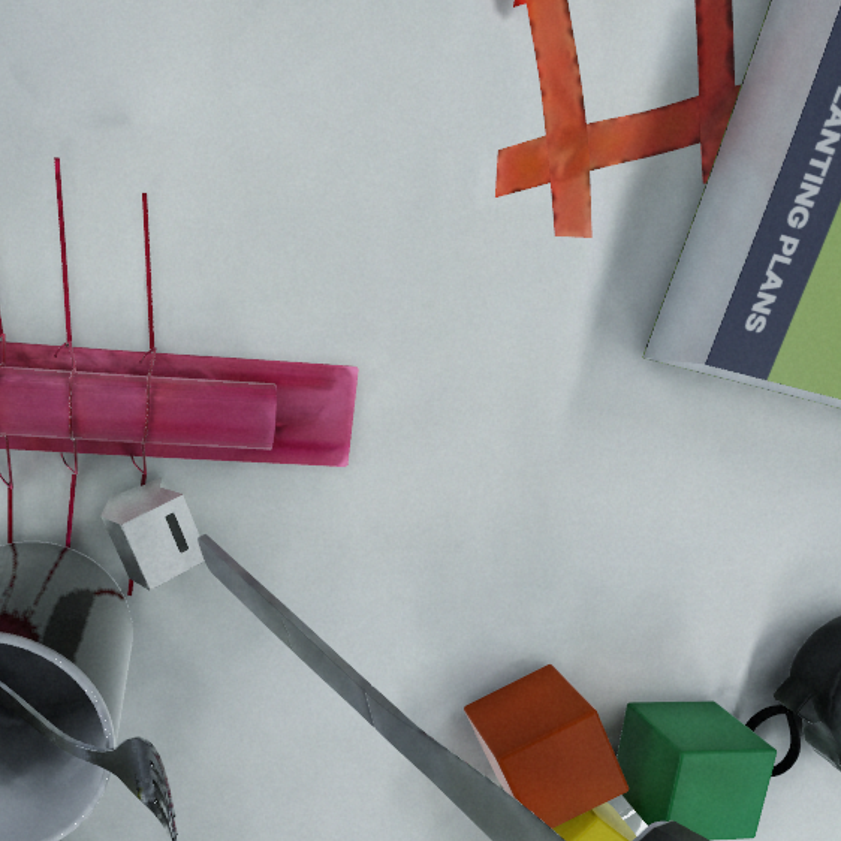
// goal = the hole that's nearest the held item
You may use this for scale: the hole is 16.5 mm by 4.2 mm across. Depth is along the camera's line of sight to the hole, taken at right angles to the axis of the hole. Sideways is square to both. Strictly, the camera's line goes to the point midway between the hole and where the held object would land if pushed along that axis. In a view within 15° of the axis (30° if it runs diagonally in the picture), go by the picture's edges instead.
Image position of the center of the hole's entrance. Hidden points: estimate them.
[177, 533]
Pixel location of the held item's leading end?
[205, 550]
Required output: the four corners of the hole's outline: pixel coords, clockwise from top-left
[164, 516], [173, 511], [189, 549], [180, 553]
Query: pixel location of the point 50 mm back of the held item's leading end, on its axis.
[263, 603]
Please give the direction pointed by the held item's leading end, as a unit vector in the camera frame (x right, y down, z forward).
[-0.44, -0.34, 0.83]
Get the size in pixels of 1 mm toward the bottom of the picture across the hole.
2.6
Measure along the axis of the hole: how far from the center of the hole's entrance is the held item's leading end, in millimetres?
30.8 mm
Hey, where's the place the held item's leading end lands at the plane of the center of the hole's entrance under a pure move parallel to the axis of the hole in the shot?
[172, 536]
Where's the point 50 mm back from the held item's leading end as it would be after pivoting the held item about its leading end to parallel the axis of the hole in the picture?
[272, 578]
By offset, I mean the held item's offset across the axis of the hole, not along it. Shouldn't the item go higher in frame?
Yes
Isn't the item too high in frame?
No
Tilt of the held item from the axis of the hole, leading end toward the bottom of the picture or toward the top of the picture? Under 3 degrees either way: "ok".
Up
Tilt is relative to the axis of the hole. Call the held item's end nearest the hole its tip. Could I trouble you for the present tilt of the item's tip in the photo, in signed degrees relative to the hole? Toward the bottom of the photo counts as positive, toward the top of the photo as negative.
-9°
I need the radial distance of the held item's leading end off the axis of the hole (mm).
2.2 mm
